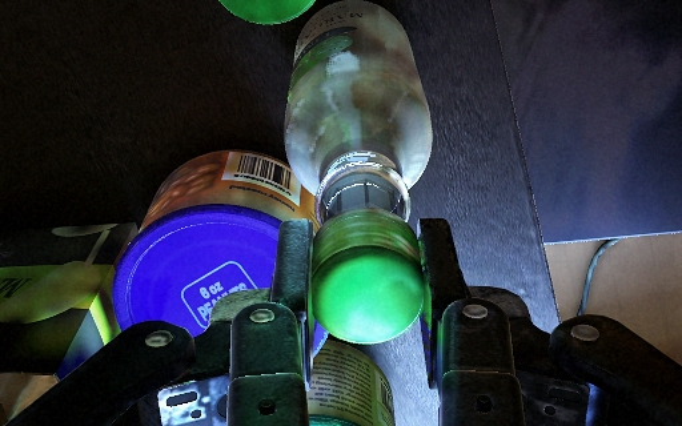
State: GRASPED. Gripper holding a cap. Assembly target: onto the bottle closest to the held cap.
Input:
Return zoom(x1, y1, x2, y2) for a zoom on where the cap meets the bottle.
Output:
zoom(290, 150, 470, 330)
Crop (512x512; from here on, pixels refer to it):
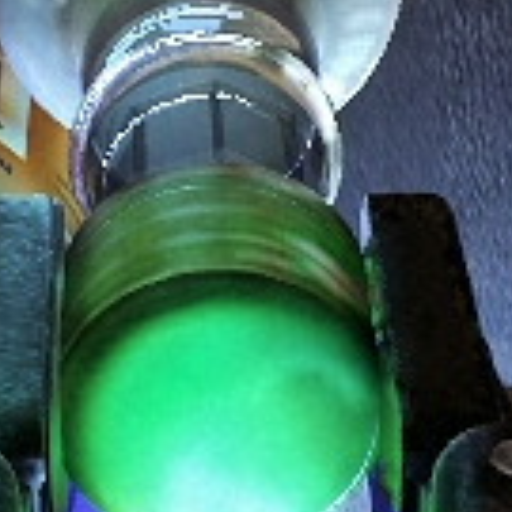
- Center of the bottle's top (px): (211, 254)
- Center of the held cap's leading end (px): (213, 299)
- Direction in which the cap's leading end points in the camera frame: [0.00, -0.46, 0.89]
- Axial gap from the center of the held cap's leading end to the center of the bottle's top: 11 mm
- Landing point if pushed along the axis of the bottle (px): (208, 233)
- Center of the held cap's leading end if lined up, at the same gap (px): (216, 320)

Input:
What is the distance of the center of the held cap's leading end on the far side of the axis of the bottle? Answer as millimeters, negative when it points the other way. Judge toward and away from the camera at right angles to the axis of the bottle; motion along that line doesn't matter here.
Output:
-2

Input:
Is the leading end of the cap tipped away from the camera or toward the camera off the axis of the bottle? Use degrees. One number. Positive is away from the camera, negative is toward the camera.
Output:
0
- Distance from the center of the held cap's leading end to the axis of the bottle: 2 mm
